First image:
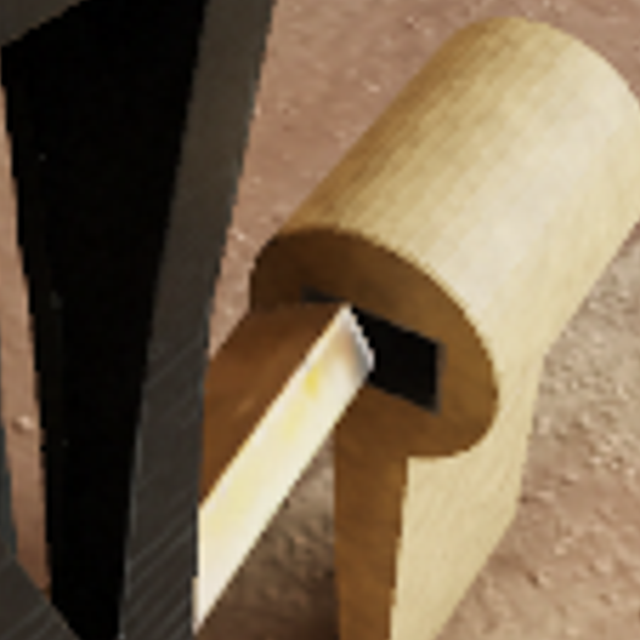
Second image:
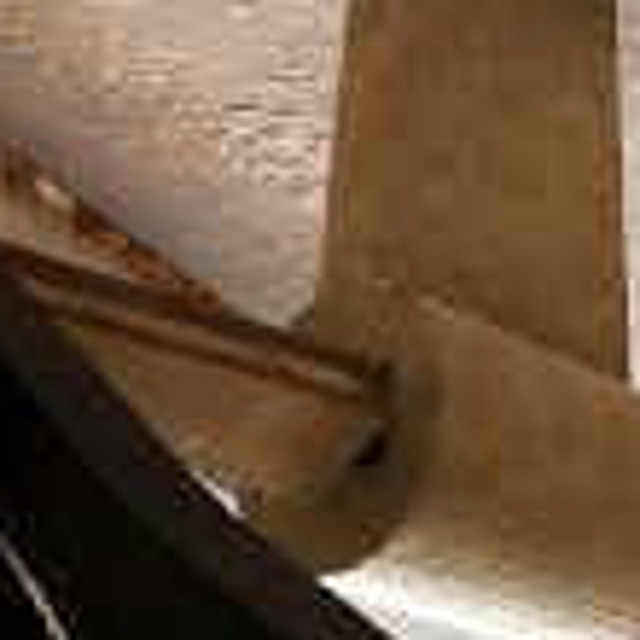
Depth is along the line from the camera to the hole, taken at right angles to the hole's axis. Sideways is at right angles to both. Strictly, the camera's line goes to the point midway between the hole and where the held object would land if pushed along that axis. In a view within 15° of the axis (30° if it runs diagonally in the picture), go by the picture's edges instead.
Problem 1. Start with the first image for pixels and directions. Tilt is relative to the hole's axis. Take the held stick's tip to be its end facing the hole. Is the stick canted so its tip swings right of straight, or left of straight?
Left
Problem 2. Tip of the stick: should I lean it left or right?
Right.
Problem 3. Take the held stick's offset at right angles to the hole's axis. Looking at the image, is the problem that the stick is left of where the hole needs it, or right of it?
It's left of it.
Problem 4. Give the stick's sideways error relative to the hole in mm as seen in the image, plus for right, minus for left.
-5 mm
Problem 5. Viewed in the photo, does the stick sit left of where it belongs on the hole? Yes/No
Yes
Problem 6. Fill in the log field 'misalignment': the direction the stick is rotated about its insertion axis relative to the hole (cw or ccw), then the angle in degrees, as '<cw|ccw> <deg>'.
ccw 29
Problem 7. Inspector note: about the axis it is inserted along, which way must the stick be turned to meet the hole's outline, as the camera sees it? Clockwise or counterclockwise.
clockwise
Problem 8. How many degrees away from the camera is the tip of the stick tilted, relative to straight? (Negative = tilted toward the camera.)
3°
